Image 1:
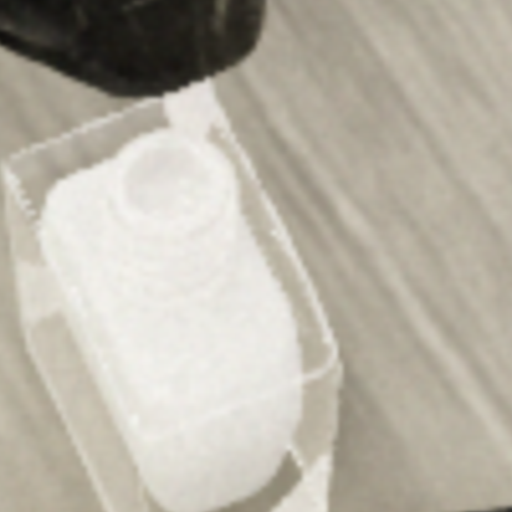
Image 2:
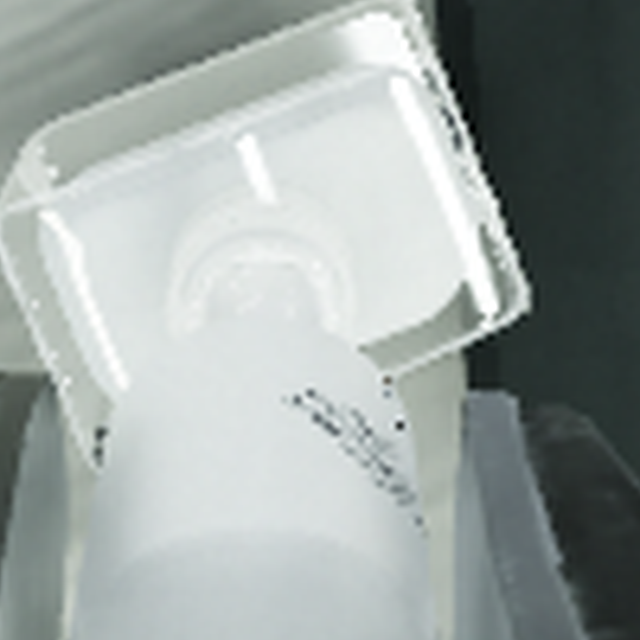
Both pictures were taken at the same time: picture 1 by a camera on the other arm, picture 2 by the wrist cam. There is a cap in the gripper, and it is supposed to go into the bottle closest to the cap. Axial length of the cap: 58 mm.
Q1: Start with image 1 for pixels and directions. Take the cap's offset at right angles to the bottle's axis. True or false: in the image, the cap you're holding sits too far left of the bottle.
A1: False
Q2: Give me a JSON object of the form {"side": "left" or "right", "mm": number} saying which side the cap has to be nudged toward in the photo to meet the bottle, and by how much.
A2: {"side": "left", "mm": 2.0}
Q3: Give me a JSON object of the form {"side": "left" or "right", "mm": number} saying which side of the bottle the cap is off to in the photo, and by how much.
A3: {"side": "right", "mm": 2.0}
